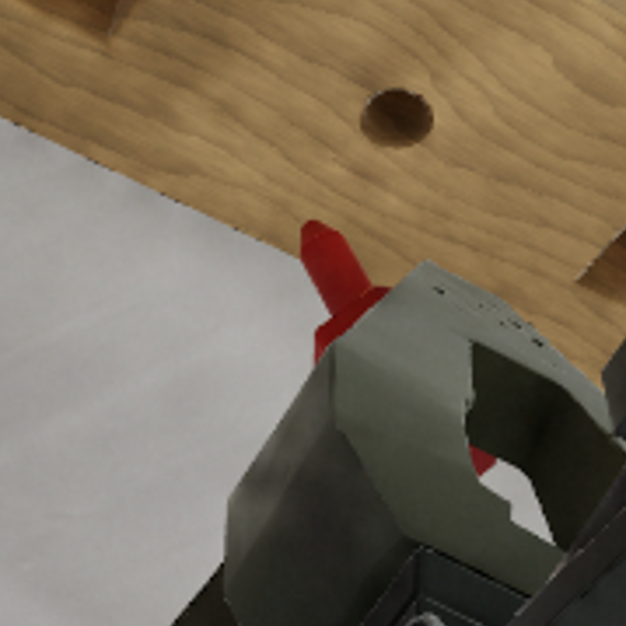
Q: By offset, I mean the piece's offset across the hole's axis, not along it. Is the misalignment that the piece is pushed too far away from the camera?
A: Yes
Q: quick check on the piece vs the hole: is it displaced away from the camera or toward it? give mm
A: away from the camera, 9.9 mm
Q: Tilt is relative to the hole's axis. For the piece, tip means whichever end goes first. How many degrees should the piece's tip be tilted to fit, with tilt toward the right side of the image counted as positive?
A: 24°
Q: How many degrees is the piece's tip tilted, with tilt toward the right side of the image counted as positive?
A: -24°
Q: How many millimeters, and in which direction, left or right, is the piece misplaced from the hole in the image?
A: 11.7 mm, left
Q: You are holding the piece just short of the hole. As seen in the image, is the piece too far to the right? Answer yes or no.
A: No
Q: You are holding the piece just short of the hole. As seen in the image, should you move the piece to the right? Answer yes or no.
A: Yes
